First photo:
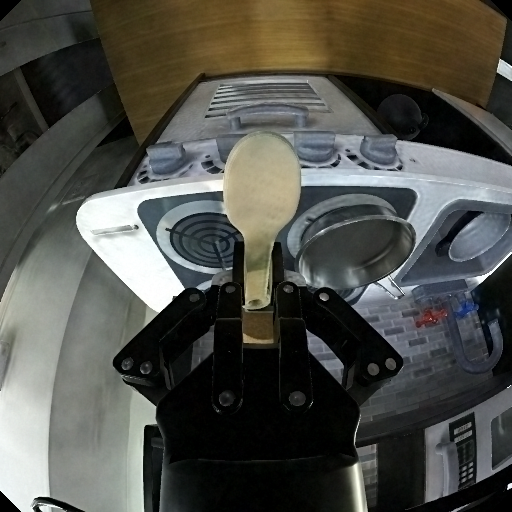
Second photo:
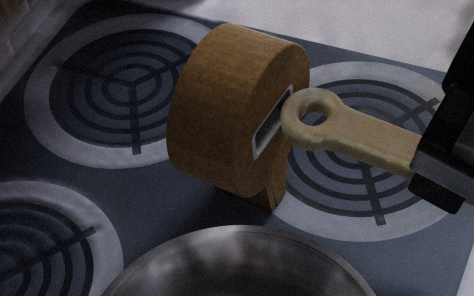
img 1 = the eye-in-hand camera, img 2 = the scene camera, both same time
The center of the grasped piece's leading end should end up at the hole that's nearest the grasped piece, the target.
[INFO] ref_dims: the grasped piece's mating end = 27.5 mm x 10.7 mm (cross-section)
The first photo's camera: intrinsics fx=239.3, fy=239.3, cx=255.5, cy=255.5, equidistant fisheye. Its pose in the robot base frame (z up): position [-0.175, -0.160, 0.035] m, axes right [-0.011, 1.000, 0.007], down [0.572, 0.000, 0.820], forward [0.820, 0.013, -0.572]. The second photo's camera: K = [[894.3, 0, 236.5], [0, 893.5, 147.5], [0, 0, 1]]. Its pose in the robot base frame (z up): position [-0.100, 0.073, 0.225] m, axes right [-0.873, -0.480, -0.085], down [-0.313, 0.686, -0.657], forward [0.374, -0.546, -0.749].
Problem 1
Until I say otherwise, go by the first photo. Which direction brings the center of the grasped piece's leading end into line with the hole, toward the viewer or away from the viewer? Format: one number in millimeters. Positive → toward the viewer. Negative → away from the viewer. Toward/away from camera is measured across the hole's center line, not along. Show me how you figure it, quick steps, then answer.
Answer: The first photo: leading end at (254, 305), hole at (263, 304)
The second photo: leading end at (284, 107), hole at (273, 121)
Let g be the gap along the axis, d the offset away from the first photo's camera, and s the offset to the right in the first photo
s ≈ -8.6 mm
In the first photo it looks -1.8 mm out along the axis: 0.4 g + 0.92 d + 0.04 s = -1.8
In the second photo it looks 2.4 mm out along the axis: 0.93 g + 0.26 d - 0.25 s = 2.4
Solving: g = 0.8 mm, d = -1.9 mm
So: -1.9
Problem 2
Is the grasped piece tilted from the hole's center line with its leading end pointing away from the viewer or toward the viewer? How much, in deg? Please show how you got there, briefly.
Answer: If it were straight, the grasped piece would be seen about 23° from end-on
It's seen about 27° from end-on
Its back end leans 27 - 23 = 4° away from the viewer, so its leading end points toward the viewer
So: toward, 4 degrees
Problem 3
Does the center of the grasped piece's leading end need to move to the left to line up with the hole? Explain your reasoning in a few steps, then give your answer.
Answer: Leading end at (254, 305), hole at (263, 304)
Gap along the axis ≈ 0.8 mm
Pushed straight in, it lands at (254, 305)
Its miss has a component of 9.2 px to the left
Scale that way ≈ 1.07 px/mm
Offset = 9.2 / 1.07 = 8.6 mm
So: no
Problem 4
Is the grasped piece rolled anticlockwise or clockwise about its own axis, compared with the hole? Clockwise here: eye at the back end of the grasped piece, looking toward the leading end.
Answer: anticlockwise
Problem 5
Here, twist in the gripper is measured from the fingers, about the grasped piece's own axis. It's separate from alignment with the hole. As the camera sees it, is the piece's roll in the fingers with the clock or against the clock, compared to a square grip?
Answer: against the clock
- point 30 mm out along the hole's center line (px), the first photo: (266, 290)
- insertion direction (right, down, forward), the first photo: [-0.03, 0.57, 0.82]
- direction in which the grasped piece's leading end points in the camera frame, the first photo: [-0.04, 0.62, 0.78]
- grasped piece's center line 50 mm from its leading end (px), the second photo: (392, 150)
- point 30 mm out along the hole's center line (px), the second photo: (337, 144)
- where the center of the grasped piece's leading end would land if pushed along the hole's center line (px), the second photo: (283, 106)
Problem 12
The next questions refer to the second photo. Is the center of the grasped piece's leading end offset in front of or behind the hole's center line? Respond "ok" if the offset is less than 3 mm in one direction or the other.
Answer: behind
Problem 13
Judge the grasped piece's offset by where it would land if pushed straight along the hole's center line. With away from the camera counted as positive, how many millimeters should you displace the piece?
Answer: -4.7 mm
